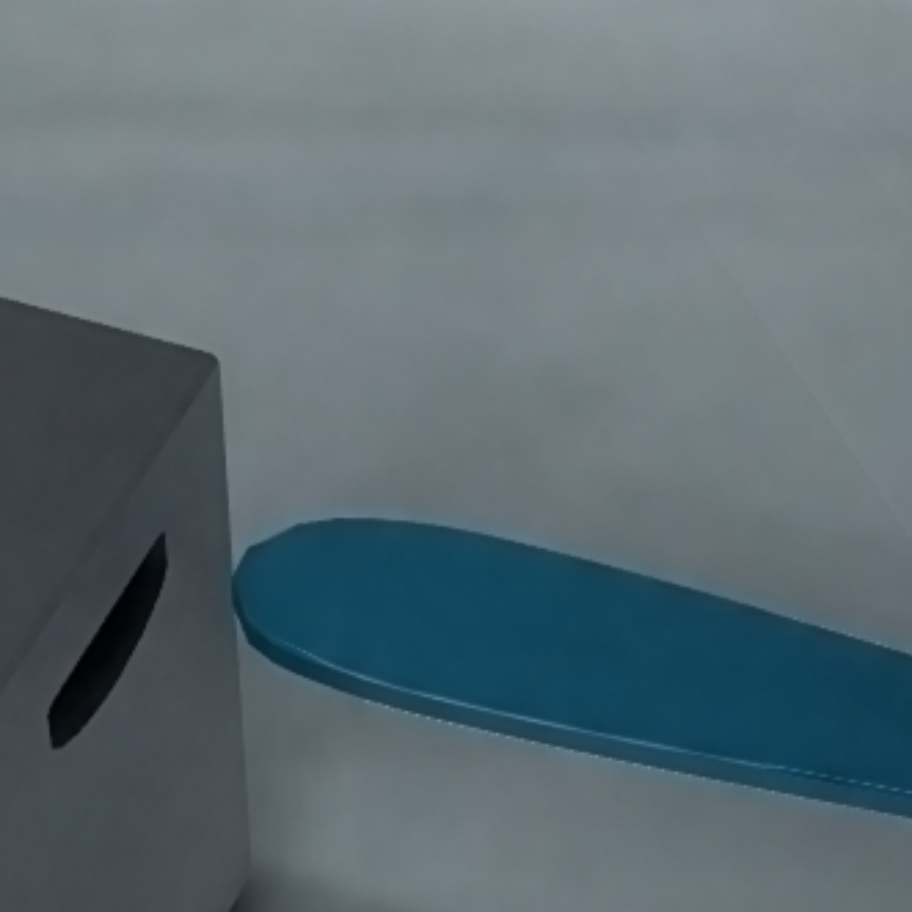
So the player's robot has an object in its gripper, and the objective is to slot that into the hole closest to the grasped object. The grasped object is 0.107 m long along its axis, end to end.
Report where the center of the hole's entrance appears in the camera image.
[110, 651]
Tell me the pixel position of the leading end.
[240, 576]
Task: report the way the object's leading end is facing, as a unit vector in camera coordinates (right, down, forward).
[-0.94, -0.27, 0.22]
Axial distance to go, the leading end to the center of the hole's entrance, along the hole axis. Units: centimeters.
0.42 cm
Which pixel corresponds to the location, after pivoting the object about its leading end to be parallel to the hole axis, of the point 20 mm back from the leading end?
[586, 675]
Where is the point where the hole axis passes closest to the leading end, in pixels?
[182, 672]
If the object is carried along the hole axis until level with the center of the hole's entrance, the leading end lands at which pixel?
[171, 556]
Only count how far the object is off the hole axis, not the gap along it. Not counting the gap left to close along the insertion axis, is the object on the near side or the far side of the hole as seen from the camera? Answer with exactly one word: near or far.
far
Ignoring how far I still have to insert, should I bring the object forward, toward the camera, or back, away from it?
I should bring it forward.
